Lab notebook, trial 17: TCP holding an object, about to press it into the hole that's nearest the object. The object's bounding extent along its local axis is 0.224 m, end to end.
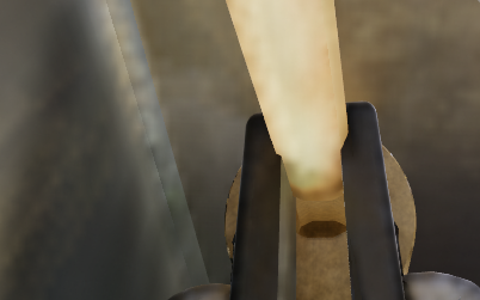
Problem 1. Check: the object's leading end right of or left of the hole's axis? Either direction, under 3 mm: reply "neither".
neither
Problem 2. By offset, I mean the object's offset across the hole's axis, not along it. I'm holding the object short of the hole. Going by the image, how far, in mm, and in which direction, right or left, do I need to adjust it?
1 mm, left
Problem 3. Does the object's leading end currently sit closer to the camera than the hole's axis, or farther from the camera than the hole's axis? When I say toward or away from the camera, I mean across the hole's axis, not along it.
Closer
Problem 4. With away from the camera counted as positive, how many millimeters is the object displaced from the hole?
-3 mm
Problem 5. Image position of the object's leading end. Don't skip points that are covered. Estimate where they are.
x=318, y=173
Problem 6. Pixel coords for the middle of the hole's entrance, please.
x=318, y=208
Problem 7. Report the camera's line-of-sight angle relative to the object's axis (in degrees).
24
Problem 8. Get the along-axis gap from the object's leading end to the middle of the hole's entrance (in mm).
27
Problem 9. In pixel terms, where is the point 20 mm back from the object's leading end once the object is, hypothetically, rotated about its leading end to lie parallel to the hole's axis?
x=311, y=121
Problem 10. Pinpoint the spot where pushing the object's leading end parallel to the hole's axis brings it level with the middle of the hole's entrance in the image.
x=325, y=223
